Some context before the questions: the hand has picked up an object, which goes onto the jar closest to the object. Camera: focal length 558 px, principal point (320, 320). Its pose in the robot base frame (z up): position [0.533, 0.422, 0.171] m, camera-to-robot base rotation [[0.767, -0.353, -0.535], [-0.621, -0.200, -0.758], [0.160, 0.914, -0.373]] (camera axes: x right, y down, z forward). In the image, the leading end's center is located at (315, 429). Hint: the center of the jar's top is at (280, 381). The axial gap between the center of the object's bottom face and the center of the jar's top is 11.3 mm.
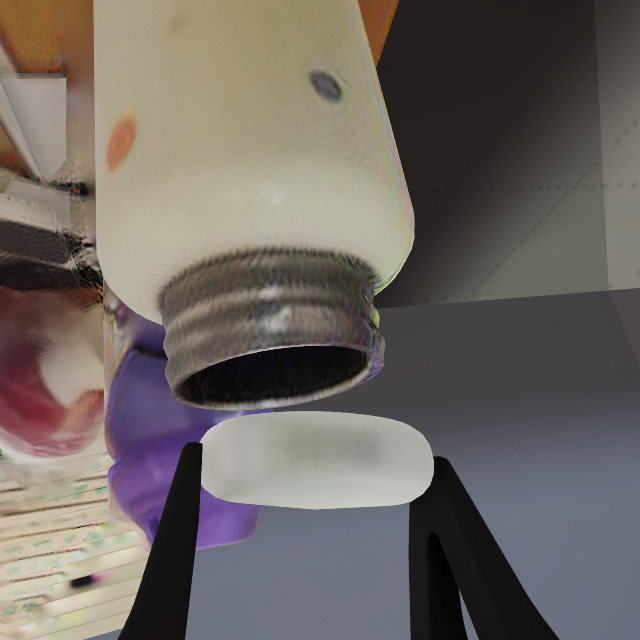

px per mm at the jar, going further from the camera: 1.3
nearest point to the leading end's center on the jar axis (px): (287, 431)

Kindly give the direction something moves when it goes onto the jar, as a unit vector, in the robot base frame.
[0.00, 0.00, -1.00]
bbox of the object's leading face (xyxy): [210, 407, 419, 444]

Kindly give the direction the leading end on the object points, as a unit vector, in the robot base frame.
[0.15, -0.10, -0.98]
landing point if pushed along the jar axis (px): (307, 380)

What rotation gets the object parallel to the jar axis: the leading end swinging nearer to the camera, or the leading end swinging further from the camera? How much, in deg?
1 degree further

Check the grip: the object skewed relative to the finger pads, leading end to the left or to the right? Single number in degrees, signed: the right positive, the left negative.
0

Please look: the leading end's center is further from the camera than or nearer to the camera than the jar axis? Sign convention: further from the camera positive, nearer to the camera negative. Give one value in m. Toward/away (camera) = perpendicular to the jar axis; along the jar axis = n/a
0.0031

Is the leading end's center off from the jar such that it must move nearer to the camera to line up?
yes
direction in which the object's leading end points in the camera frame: [0.02, -0.93, 0.36]

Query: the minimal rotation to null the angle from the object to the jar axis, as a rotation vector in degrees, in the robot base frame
[6, 9, 0]
